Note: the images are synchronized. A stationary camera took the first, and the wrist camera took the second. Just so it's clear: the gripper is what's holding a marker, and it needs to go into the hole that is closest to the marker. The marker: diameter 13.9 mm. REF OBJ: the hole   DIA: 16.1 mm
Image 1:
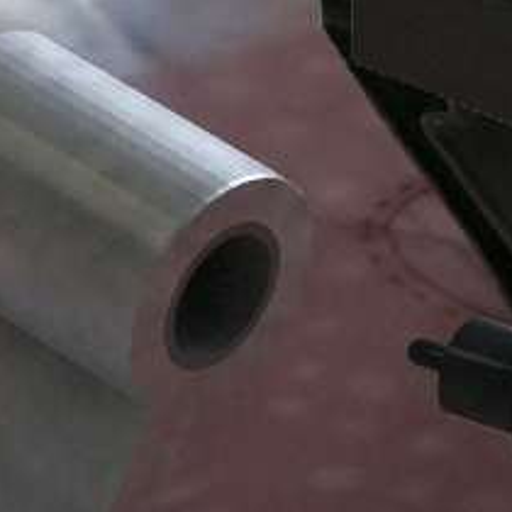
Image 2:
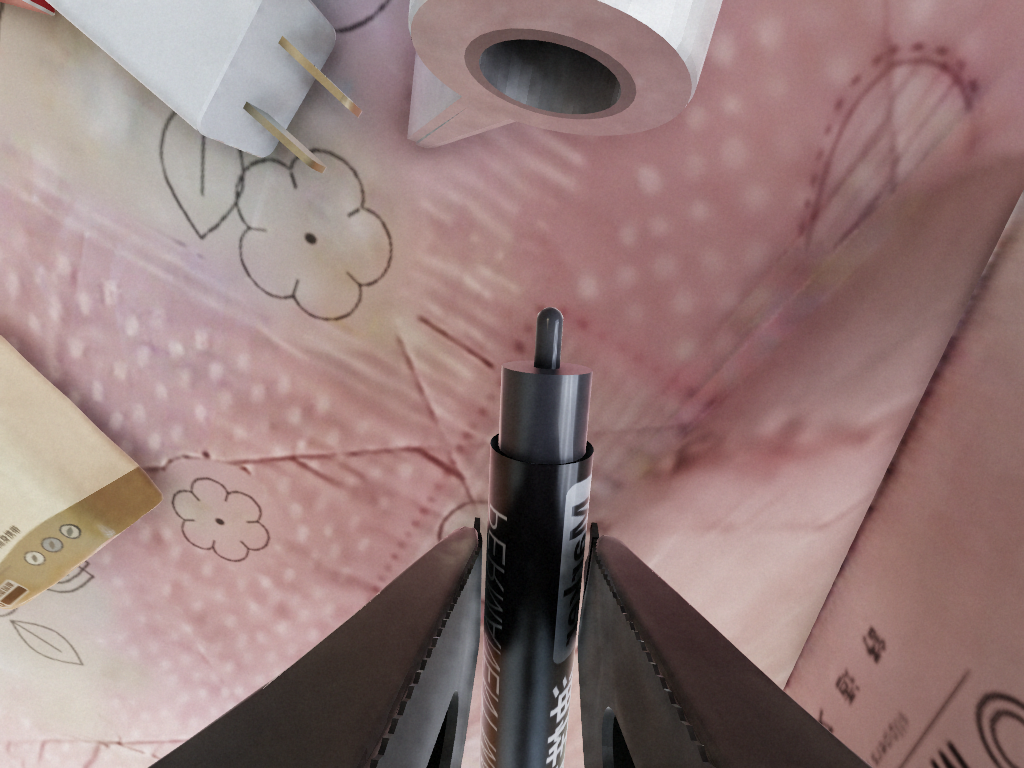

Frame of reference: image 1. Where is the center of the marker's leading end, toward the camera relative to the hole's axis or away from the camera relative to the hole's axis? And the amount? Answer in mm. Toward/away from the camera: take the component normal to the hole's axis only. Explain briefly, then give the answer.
Image 1: leading end at (408, 348), hole at (222, 296)
Image 2: leading end at (550, 306), hole at (549, 83)
Let g be the gap along the axis, d the offset away from image 1's camera, and s the offset downward in image 1
s ≈ -5.9 mm
In image 1 it looks 21.1 mm out along the axis: 0.84 g + 0.53 d = 21.1
In image 2 it looks 5.5 mm across the axis (right is positive): 0.7 d - 0.71 s = 5.5
Solving: g = 23.9 mm, d = 1.9 mm
=> Away, 1.9 mm
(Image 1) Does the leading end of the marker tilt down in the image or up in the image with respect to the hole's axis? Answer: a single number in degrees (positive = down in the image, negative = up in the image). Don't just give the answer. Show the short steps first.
Leading end at (408, 348)
10 mm back along its center line: (483, 372)
If it were straight, that would be at (474, 387)
The difference has a component of 17.3 px up in the image
At about 8.87 px/mm, that's 17.3 / 8.87 = 2.0 mm
Its tail end leans asin(2.0 / 10) = 12° that way, so its leading end points down in the image
=> 12
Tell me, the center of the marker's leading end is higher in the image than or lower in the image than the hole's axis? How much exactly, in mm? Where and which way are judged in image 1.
Higher, 5.9 mm
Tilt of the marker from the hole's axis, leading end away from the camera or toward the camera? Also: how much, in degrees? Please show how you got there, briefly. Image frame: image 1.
If it were straight, the marker would be seen about 60° from end-on
It's seen about 62° from end-on
Its tail end leans 62 - 60 = 2° away from the camera, so its leading end points toward the camera
=> Toward, 2°
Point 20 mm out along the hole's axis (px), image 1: (349, 373)
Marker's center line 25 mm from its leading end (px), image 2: (538, 490)
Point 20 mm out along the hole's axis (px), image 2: (513, 265)
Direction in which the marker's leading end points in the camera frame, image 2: [0.05, -0.98, -0.20]
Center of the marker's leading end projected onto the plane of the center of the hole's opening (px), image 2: (603, 83)
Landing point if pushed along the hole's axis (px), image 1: (256, 256)
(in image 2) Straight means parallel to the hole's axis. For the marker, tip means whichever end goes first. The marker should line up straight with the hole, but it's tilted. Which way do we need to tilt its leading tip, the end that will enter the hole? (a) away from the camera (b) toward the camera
b
